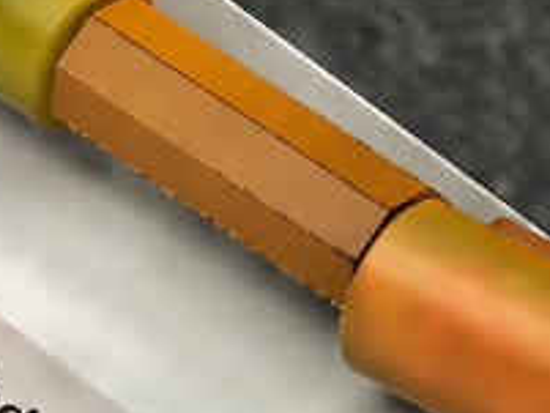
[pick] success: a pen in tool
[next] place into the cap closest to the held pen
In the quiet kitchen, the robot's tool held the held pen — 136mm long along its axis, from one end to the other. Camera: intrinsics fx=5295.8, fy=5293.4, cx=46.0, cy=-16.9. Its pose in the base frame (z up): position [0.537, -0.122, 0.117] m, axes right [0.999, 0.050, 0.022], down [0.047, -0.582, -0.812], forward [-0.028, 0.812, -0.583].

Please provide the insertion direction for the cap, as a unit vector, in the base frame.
[0.79, -0.62, 0.00]
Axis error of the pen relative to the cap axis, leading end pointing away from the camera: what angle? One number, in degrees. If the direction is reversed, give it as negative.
-1
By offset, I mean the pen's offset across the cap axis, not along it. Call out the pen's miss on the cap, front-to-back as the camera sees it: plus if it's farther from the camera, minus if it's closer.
+3 mm
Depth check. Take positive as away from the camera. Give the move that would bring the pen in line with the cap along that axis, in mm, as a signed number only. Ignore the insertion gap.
-3
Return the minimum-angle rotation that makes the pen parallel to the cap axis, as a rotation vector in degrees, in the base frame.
[-2, -2, 4]
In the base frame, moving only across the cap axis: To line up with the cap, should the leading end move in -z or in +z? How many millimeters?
0 mm
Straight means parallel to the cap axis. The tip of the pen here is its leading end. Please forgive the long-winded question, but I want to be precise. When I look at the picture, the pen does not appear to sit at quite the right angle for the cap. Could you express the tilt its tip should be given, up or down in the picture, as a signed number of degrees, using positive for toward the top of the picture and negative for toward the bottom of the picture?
+5°
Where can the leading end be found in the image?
(399, 257)
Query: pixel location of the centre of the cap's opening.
(396, 285)
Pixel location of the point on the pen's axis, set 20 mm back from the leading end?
(230, 145)
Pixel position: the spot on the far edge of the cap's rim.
(430, 303)
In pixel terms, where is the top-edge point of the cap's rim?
(437, 208)
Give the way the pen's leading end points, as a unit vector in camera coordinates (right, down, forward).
[0.71, 0.46, -0.53]
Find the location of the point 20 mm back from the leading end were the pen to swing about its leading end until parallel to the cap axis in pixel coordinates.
(219, 161)
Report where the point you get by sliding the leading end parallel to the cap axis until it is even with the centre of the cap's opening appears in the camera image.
(420, 268)
